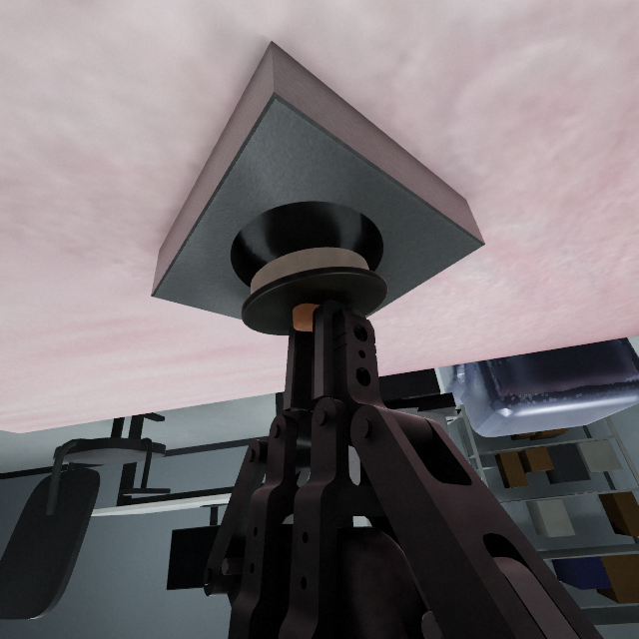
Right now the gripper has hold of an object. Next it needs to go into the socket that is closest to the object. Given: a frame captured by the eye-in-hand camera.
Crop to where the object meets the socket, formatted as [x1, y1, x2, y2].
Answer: [170, 70, 490, 390]
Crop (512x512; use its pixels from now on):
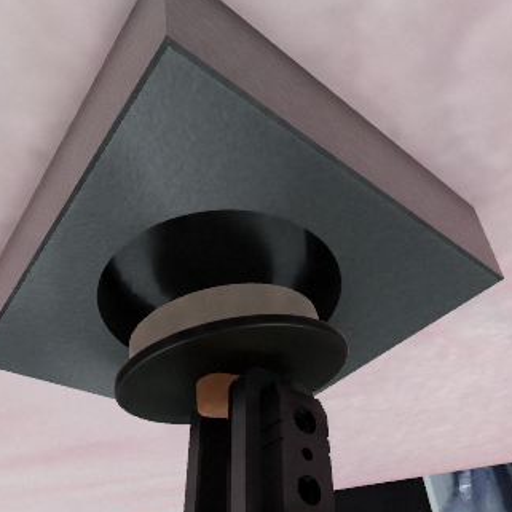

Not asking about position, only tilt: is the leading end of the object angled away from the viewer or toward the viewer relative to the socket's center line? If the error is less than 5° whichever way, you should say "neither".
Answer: Toward

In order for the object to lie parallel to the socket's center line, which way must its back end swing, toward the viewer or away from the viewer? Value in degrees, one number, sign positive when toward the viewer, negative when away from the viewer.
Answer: +9

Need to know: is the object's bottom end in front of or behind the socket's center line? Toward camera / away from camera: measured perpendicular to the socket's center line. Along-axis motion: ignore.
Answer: Behind

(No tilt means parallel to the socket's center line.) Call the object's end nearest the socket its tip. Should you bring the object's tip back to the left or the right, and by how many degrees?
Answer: The right, 6°

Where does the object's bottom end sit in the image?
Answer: (223, 335)

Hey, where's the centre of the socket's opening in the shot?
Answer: (221, 305)

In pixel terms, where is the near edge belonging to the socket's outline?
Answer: (212, 210)

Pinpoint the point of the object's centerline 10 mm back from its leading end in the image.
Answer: (230, 370)

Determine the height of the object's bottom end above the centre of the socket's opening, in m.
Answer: 0.0045

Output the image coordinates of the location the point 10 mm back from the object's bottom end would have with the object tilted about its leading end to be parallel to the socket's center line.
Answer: (226, 368)

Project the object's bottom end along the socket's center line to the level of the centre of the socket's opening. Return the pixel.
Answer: (222, 322)

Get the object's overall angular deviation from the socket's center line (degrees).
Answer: 10
